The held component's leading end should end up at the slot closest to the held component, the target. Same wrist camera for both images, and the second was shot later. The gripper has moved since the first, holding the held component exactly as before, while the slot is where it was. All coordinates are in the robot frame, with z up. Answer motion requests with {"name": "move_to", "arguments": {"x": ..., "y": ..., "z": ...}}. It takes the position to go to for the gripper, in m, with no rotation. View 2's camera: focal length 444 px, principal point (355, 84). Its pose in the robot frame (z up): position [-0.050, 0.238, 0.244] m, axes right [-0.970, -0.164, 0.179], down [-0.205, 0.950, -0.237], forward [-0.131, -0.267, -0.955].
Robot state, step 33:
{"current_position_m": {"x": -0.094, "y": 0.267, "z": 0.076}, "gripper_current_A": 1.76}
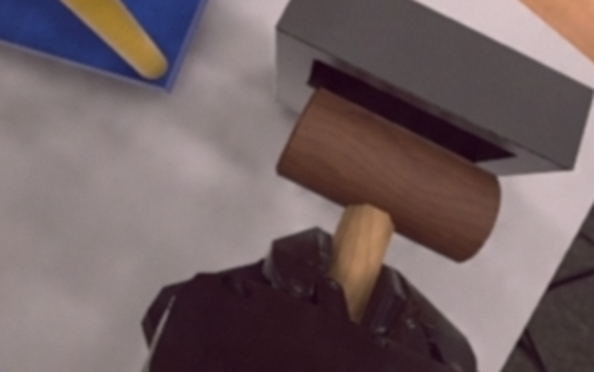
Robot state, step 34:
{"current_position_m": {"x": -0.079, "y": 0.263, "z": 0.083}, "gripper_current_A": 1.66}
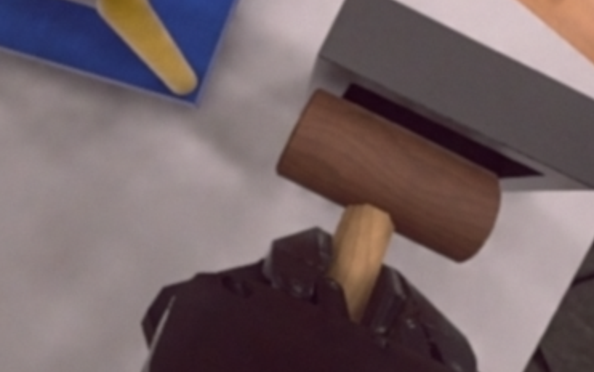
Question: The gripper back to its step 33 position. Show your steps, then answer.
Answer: Now at {"x": -0.079, "y": 0.263, "z": 0.083}
Move by {"x": -0.015, "y": 0.004, "z": -0.007}
x: -0.079 - 0.015 = -0.094
y: 0.263 + 0.004 = 0.267
z: 0.083 - 0.007 = 0.076
Answer: {"name": "move_to", "arguments": {"x": -0.094, "y": 0.267, "z": 0.076}}

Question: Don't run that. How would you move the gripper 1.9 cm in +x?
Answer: {"name": "move_to", "arguments": {"x": -0.060, "y": 0.263, "z": 0.083}}
